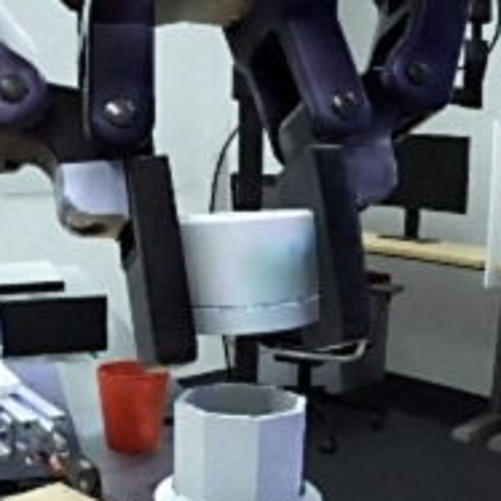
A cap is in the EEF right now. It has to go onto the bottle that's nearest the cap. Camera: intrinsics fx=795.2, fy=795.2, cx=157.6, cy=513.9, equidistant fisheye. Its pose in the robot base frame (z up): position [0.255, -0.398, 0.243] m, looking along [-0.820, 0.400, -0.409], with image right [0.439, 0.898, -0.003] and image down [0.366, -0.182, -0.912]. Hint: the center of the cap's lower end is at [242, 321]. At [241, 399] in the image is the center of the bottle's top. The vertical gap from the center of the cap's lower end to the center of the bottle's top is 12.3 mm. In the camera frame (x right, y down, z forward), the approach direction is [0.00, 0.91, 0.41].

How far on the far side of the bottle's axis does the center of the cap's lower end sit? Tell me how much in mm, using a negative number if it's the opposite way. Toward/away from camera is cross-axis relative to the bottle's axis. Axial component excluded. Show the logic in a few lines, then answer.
Lower end at [242, 321], bottle at [241, 399]
Gap along the axis ≈ 12.3 mm
Pushed straight on, it lands at [240, 382]
Its miss has a component of 16.8 px away from the camera
Scale that way ≈ 1.38 px/mm
Offset = 16.8 / 1.38 = 12.2 mm
So: 12.2
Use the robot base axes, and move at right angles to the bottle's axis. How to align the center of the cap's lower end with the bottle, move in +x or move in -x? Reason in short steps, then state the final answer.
Move right ≈ 0.3 mm, along [0.53, 0.85, 0.00]
Move away from the camera ≈ -12.2 mm, along [-0.85, 0.53, 0.00]
x: 0.3 × 0.53 + -12.2 × -0.85 = 10.5 mm
So: +x
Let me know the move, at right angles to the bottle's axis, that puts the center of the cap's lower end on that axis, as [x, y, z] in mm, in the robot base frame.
[10.5, -6.2, 0.0]
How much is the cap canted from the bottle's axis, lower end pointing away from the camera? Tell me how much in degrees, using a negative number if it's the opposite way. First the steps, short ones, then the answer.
If it were straight, the cap would be seen about 80° from end-on
It's seen about 81° from end-on
Its tail end leans 81 - 80 = 1° away from the camera, so its lower end points towards the camera
So: -1
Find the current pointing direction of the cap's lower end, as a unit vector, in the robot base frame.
[0.06, 0.07, -1.00]
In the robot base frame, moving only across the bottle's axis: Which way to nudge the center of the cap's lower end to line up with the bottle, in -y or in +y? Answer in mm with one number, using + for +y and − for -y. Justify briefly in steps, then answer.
Move right ≈ 0.3 mm, along [0.53, 0.85, 0.00]
Move away from the camera ≈ -12.2 mm, along [-0.85, 0.53, 0.00]
y: 0.3 × 0.85 + -12.2 × 0.53 = -6.2 mm
So: -6.2
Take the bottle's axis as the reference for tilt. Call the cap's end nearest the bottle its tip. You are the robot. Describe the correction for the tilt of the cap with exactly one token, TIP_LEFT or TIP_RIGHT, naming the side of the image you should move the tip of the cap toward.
TIP_LEFT
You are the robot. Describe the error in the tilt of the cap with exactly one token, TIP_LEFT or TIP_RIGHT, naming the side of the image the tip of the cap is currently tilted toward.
TIP_RIGHT
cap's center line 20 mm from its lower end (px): [234, 218]
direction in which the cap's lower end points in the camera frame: [0.09, 0.92, 0.38]
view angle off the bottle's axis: 74°
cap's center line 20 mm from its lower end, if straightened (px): [244, 218]
